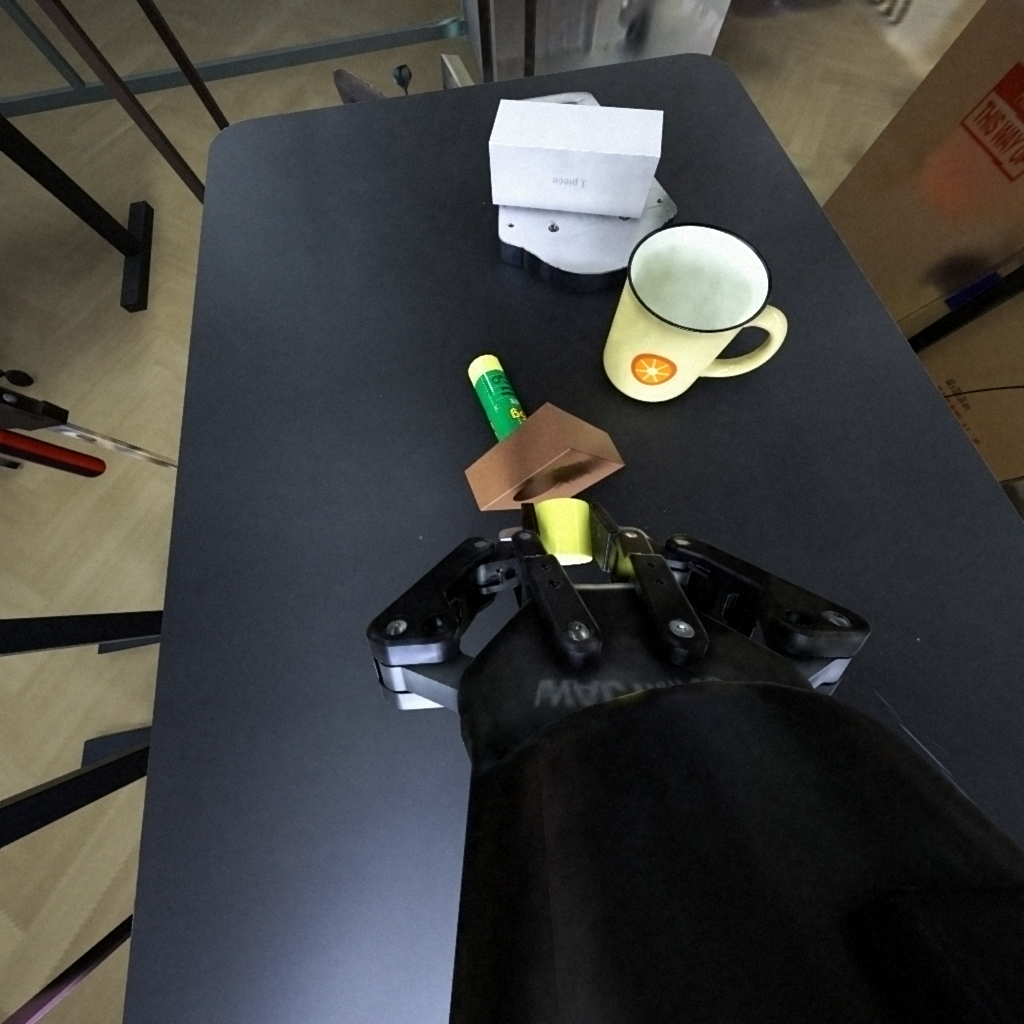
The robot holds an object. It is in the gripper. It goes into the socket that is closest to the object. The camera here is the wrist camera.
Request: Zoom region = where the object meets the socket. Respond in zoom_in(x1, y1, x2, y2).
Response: zoom_in(430, 390, 600, 560)
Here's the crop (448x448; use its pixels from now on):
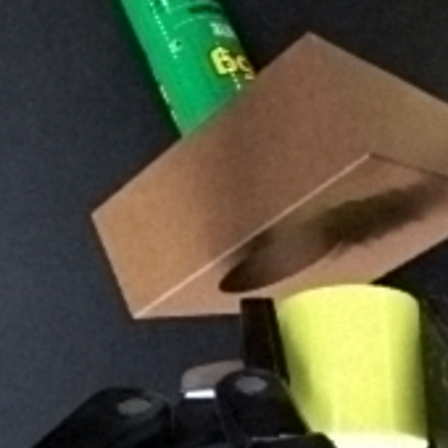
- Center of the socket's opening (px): (281, 262)
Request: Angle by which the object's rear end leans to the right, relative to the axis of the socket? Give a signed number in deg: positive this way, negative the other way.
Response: -21
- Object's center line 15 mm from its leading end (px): (348, 378)
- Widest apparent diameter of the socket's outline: 136 px
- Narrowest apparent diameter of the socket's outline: 37 px
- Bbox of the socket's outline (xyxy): [218, 227, 343, 293]
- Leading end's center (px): (344, 309)
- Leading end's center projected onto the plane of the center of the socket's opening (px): (308, 232)
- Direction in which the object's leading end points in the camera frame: [0.00, -0.95, 0.31]
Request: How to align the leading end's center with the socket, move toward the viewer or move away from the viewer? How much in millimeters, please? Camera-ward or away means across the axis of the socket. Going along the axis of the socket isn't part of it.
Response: Unclear from this view: somewhere between 9 mm away and 19 mm away. A closer look or another angle would help.
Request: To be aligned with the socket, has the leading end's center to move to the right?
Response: No
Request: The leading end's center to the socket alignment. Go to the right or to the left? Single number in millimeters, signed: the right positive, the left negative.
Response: -8
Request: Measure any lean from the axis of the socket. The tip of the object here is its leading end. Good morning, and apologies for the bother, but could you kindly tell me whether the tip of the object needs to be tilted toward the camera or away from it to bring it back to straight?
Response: Toward
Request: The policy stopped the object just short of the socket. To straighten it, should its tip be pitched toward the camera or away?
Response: Its tip should be pitched toward the camera.
